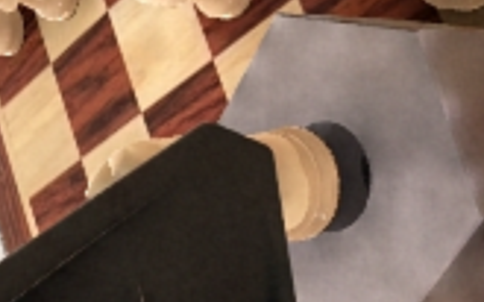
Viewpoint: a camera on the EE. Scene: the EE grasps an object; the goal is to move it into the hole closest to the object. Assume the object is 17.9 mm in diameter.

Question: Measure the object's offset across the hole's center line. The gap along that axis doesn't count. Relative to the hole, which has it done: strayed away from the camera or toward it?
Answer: toward
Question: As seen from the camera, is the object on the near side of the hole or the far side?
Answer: near
